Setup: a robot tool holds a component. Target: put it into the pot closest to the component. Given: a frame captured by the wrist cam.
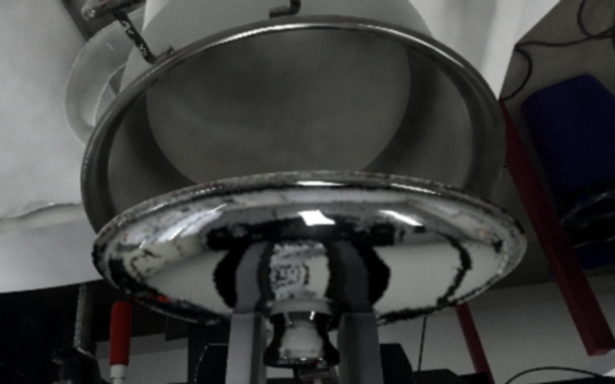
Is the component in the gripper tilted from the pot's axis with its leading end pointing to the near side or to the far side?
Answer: Near side

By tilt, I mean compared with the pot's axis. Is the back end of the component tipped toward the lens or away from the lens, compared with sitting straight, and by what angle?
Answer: Away from the lens, 12.5°

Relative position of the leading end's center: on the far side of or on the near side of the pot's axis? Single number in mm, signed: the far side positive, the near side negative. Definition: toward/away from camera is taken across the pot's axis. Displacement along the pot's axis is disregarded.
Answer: 0

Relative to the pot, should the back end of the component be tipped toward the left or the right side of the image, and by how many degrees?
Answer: Toward the right side, 5.8 degrees

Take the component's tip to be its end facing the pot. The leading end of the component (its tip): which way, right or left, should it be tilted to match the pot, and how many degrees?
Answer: Left, 5.8°

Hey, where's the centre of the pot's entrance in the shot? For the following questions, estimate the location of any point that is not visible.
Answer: (292, 217)

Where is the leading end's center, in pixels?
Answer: (302, 264)

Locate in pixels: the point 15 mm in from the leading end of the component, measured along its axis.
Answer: (304, 327)

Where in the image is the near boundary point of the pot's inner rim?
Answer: (267, 34)

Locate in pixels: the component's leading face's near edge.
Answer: (283, 161)

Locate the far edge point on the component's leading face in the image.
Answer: (310, 308)

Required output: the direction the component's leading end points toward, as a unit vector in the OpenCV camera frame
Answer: [0.01, -0.95, 0.32]

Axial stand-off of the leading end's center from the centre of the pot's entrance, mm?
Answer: 14 mm

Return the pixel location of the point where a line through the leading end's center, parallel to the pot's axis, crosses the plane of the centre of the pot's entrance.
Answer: (296, 216)
